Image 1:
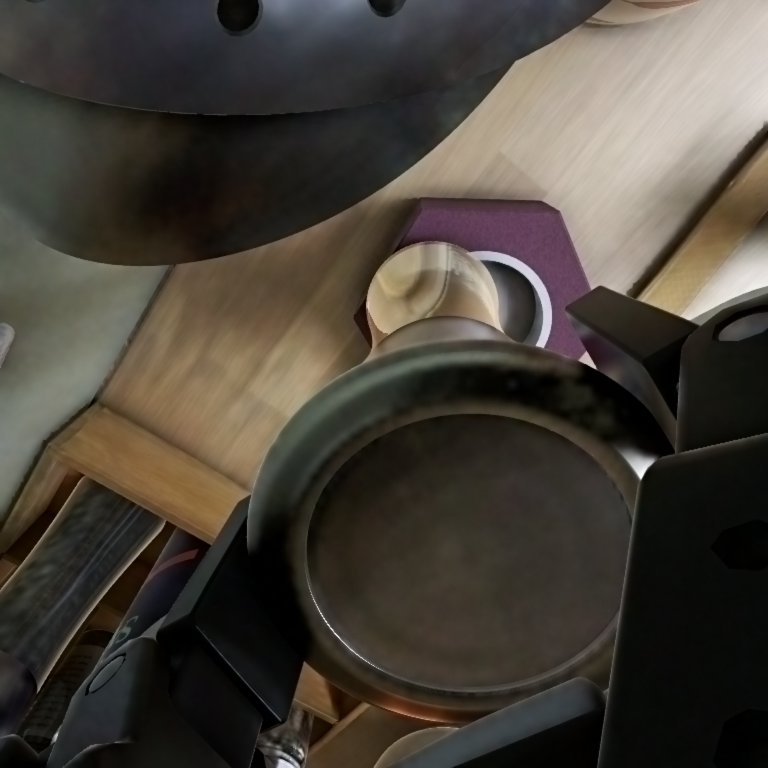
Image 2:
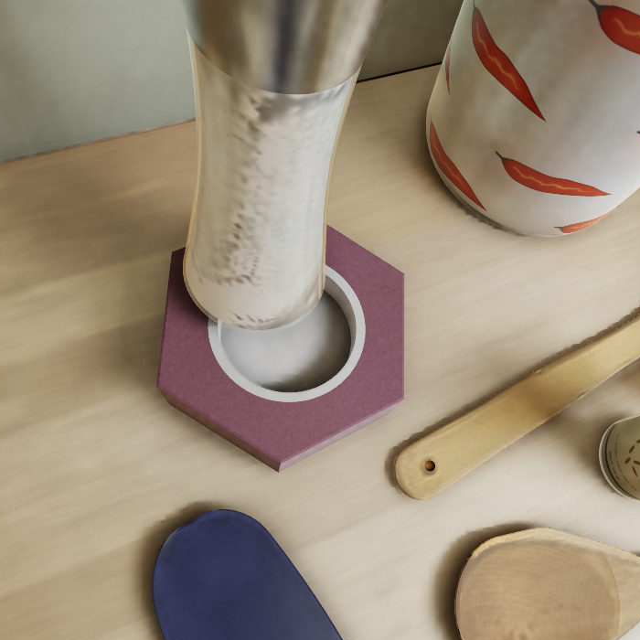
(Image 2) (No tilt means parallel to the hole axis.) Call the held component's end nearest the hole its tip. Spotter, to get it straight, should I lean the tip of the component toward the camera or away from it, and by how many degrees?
Away from the camera, 6°
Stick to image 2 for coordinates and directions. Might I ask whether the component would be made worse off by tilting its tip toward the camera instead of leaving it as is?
Yes
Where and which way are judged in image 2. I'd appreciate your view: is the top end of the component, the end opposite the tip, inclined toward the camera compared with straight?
No
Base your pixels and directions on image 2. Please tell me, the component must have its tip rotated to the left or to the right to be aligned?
To the right.
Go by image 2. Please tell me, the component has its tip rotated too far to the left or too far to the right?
Too far to the left.
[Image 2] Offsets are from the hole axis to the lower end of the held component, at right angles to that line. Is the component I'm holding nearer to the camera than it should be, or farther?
It's farther than it should be.
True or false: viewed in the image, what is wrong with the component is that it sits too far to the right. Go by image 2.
False
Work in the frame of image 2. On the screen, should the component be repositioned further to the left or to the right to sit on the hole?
It should be repositioned further to the right.
